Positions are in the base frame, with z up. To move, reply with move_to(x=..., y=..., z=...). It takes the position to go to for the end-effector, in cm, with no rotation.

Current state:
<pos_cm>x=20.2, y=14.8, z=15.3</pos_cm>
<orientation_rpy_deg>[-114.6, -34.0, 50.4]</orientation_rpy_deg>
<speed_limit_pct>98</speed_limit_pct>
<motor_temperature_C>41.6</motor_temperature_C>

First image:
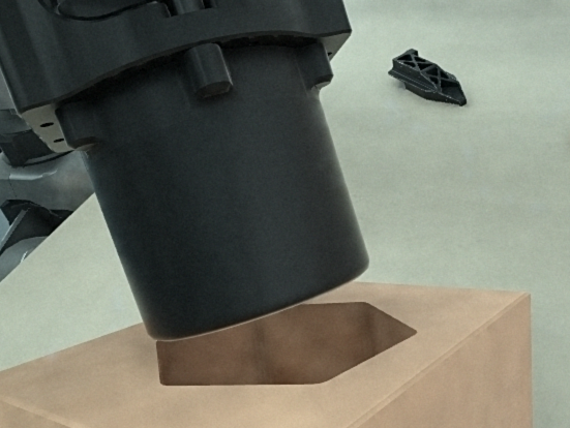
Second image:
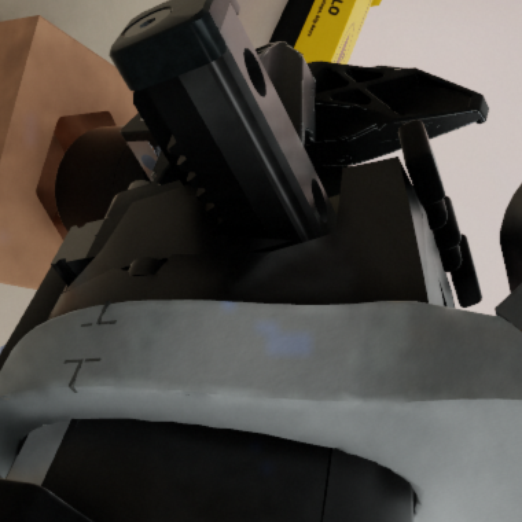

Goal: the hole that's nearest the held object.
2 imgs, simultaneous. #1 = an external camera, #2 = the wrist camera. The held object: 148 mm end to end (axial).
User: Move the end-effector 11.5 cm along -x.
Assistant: move_to(x=8.7, y=14.8, z=15.3)
